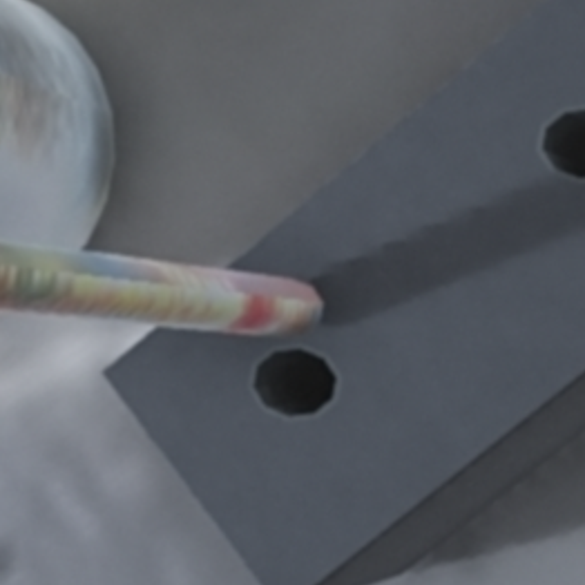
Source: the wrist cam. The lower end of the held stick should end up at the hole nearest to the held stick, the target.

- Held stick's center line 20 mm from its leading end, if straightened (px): (219, 305)
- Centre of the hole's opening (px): (294, 382)
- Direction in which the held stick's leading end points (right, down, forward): [0.53, 0.17, 0.83]
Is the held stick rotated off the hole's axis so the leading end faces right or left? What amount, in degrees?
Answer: 7° right
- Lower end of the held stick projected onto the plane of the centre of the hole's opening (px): (300, 308)
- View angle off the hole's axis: 14°
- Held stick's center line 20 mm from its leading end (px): (188, 297)
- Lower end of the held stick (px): (291, 308)
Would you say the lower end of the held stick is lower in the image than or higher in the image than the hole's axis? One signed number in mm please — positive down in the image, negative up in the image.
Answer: -5.7
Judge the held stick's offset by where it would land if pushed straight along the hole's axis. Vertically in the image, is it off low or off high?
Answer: High
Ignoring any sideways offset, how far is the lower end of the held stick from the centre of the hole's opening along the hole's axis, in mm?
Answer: Unclear when looking along the axis: roughly 0 to 11 mm. A look from the side would help.
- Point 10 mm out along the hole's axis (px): (260, 384)
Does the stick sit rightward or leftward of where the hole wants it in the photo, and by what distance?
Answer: Rightward, 0.6 mm
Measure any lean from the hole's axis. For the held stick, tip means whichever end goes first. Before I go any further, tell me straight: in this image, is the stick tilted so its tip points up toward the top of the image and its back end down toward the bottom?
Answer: No
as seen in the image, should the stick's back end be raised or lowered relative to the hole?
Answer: it should be lowered.
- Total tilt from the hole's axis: 7°
